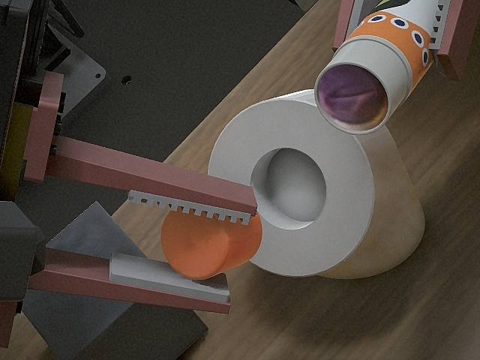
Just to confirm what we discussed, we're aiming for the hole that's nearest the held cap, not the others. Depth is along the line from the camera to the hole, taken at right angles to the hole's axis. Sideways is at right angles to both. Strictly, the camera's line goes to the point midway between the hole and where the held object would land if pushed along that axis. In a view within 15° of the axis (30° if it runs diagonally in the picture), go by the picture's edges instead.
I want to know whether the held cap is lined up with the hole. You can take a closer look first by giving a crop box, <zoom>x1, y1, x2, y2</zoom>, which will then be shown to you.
<zoom>170, 80, 390, 300</zoom>
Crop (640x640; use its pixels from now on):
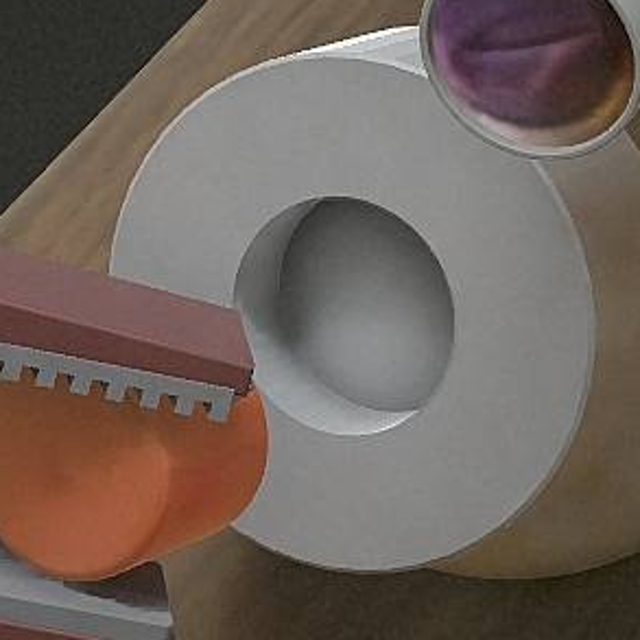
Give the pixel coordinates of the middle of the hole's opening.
(342, 316)
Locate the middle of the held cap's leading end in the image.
(169, 429)
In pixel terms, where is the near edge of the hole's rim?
(443, 270)
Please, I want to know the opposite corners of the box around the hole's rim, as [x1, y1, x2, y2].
[232, 196, 454, 434]
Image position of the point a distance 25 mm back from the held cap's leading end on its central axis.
(63, 471)
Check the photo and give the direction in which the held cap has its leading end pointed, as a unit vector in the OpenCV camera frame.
[0.48, -0.16, 0.86]
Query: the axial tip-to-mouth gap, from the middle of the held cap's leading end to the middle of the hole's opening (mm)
39 mm
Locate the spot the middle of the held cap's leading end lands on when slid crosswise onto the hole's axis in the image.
(212, 373)
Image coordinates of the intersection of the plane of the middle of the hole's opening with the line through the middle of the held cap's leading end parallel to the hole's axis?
(301, 369)
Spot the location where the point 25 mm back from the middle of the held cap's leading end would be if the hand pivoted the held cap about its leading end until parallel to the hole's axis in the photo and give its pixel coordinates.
(73, 474)
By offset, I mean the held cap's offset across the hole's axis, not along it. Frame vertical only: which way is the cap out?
Toward the bottom
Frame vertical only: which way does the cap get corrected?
Toward the top
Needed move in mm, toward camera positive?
9 mm
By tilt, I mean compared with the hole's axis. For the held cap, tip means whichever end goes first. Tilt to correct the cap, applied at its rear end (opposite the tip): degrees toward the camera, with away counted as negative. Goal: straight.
3°
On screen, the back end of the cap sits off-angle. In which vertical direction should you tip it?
Down
